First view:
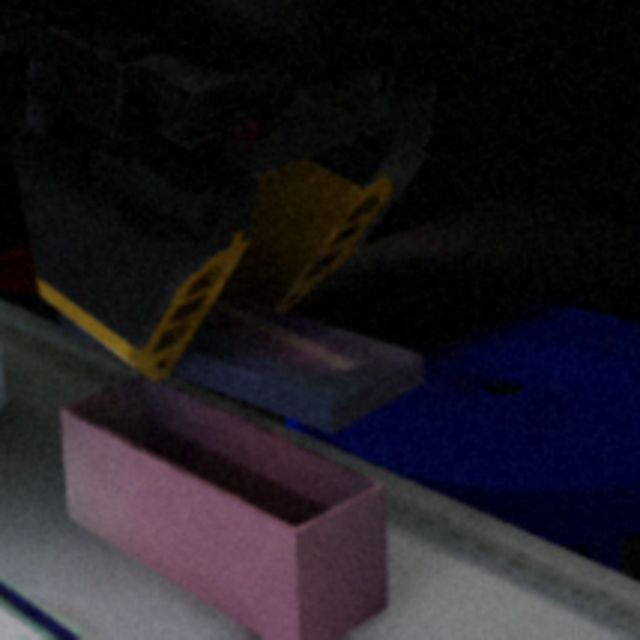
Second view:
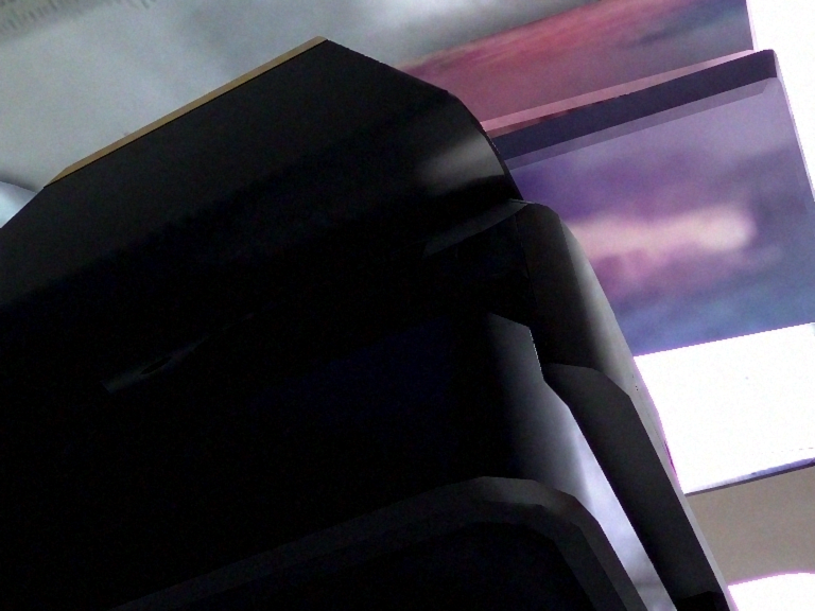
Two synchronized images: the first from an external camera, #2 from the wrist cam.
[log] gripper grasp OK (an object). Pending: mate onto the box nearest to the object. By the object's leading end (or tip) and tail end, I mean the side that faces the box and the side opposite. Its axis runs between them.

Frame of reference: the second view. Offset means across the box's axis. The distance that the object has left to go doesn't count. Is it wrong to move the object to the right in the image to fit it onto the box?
No
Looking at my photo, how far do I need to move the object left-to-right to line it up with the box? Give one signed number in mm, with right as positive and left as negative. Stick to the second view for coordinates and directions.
+1.8 mm
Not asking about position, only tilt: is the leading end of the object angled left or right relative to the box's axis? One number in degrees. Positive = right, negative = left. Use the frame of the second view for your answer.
+1
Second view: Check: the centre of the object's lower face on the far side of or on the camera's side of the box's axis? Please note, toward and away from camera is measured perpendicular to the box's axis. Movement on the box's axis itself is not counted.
Camera's side
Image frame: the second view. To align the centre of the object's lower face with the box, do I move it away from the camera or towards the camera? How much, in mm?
6.7 mm away
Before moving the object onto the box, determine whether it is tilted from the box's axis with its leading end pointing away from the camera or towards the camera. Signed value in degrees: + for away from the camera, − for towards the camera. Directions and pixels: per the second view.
0
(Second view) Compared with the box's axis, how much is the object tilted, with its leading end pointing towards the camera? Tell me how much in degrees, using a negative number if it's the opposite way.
0
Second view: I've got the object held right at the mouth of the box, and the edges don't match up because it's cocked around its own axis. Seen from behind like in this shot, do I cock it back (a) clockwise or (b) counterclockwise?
a
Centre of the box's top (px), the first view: [211, 443]
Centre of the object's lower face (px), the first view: [230, 355]
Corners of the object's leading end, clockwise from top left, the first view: [60, 332], [151, 294], [424, 382], [332, 433]
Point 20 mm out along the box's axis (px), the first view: [208, 375]
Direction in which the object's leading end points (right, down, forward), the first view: [0.08, 0.97, 0.24]
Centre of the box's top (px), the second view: [487, 210]
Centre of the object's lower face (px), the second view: [461, 265]
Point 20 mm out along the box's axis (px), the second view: [469, 283]
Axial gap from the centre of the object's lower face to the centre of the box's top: 24.3 mm
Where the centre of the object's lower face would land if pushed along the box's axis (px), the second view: [485, 176]
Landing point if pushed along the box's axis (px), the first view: [234, 438]
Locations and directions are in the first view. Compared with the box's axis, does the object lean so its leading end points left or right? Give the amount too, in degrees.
1° right
